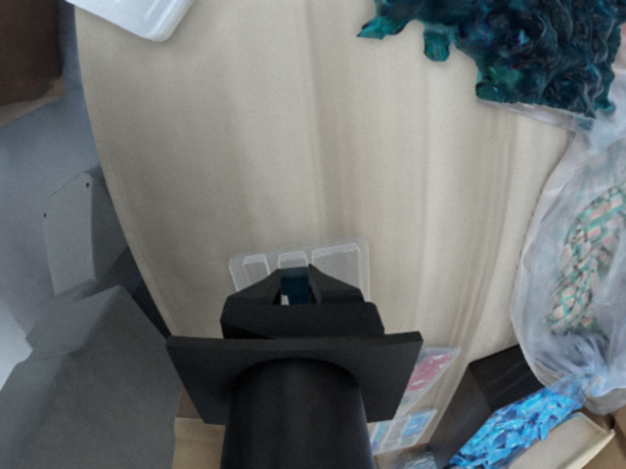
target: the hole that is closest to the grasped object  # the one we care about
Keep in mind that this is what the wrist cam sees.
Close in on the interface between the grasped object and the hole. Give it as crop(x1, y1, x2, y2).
crop(260, 220, 360, 320)
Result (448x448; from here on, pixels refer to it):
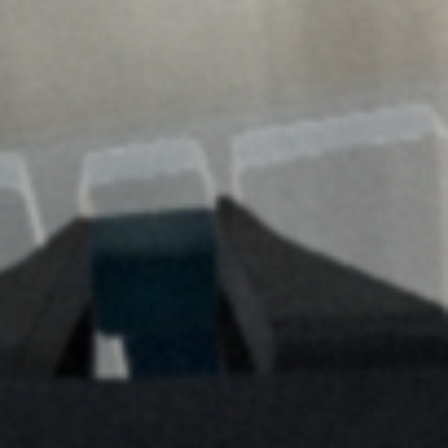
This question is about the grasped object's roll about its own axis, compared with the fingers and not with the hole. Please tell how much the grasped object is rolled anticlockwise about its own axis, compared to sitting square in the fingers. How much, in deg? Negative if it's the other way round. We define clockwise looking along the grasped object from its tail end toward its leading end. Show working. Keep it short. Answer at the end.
Across its leading end, its midline runs from [89, 257] to [215, 245]
Square in the fingers, that would run from [89, 255] to [215, 247]
So it's rolled about 2° anticlockwise
Answer: 2
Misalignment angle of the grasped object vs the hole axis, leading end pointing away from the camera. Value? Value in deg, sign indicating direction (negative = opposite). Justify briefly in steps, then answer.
Leading end at [152, 251]
10 mm back along its center line: [157, 296]
If it were straight, that would be at [156, 289]
The difference has a component of 7.7 px further from the camera
At about 5.09 px/mm, that's 7.7 / 5.09 = 1.5 mm
Its tail end leans asin(1.5 / 10) = 9° that way, so its leading end points nearer to the camera
Answer: -9
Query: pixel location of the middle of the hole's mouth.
[153, 235]
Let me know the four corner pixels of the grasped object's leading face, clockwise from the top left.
[84, 211], [214, 199], [217, 288], [95, 300]
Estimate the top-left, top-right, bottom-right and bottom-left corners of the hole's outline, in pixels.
[74, 188], [210, 166], [229, 278], [100, 299]
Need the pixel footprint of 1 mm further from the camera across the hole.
4.9
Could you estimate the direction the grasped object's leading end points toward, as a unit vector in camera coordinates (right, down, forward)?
[-0.12, -0.59, 0.80]
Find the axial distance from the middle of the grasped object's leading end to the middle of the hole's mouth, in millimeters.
7.9
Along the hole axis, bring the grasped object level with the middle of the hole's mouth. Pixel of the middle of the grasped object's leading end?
[150, 223]
